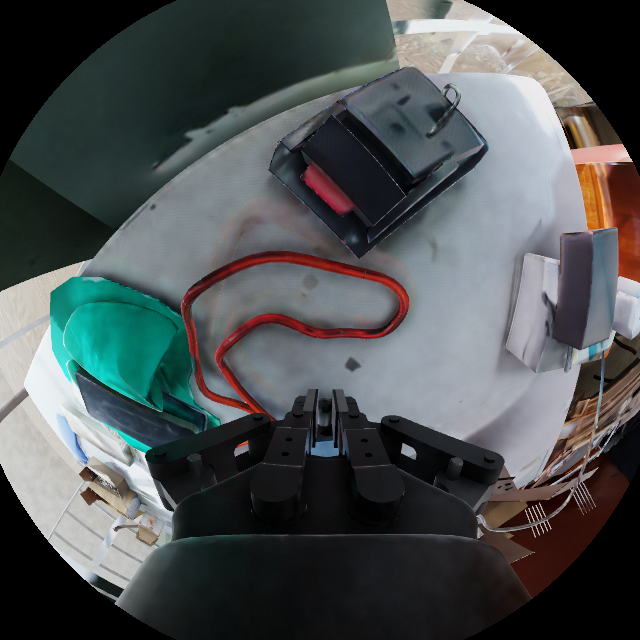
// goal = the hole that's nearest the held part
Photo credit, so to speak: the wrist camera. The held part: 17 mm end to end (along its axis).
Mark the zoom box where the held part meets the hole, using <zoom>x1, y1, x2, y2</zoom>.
<zoom>260, 370, 360, 470</zoom>
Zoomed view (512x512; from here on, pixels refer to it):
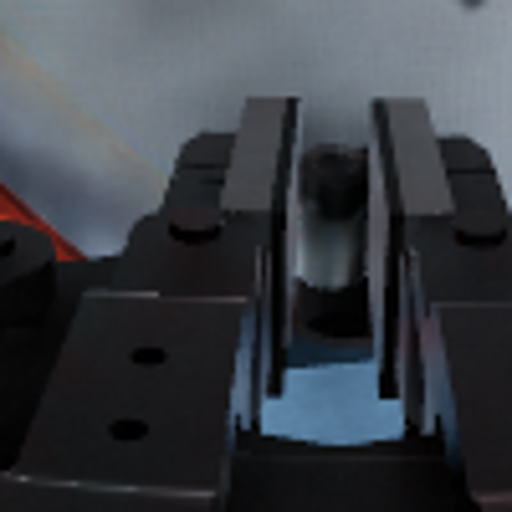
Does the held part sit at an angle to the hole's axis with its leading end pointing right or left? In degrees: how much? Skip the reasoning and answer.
0.3° right
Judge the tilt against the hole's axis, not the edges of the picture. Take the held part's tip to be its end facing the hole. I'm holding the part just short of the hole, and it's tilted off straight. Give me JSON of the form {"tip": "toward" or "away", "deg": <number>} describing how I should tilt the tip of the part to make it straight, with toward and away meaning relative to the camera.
{"tip": "away", "deg": 8.5}
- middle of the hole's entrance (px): (345, 299)
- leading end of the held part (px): (330, 272)
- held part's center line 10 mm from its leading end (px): (332, 211)
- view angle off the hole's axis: 42.7°
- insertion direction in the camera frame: [-0.01, 0.93, 0.37]
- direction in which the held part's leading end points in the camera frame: [-0.02, 0.97, 0.23]
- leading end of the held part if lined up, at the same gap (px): (346, 286)
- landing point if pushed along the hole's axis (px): (330, 286)
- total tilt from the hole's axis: 8.5°
